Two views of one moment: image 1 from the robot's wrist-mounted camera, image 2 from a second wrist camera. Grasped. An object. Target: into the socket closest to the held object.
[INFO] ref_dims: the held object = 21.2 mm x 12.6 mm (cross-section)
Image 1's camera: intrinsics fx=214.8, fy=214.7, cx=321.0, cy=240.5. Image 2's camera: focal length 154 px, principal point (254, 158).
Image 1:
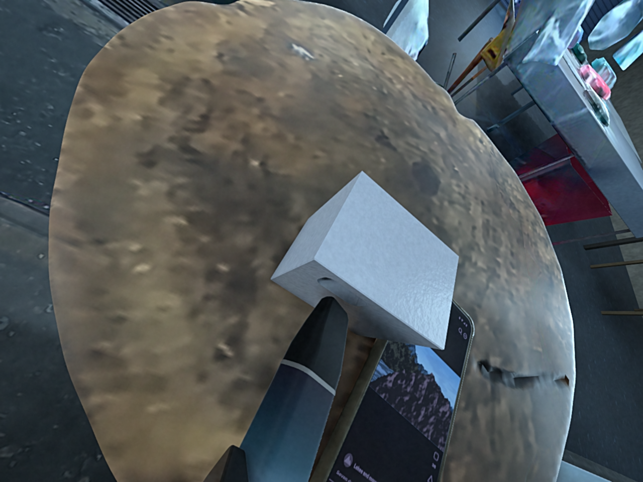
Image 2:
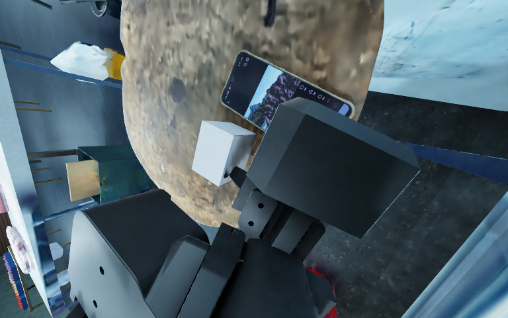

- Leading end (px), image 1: (336, 305)
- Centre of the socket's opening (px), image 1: (341, 292)
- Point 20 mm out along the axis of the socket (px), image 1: (320, 340)
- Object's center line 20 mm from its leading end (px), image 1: (317, 355)
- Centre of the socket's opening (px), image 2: (228, 170)
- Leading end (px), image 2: (232, 171)
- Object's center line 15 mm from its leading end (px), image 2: (240, 177)
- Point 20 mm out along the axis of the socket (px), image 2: (241, 177)
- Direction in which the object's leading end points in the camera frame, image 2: [-0.72, -0.51, 0.48]
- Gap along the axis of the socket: 5.2 mm
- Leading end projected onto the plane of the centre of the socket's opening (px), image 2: (229, 169)
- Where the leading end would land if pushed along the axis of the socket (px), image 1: (341, 294)
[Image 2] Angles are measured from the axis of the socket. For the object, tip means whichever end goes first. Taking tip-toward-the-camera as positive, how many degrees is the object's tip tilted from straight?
-8 degrees
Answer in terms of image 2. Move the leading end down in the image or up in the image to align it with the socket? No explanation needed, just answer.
Down
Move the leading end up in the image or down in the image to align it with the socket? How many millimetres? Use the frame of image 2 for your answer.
Down, 2.2 mm
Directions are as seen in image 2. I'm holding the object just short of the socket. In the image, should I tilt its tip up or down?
Down
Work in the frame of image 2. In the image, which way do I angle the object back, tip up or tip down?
Tip down
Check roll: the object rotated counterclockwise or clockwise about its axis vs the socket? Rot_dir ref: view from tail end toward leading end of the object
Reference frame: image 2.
Clockwise
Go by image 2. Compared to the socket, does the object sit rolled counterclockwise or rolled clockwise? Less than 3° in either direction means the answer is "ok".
Clockwise
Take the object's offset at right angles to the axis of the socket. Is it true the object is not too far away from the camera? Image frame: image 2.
No
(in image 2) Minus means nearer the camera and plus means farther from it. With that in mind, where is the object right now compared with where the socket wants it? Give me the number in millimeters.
+1.1 mm
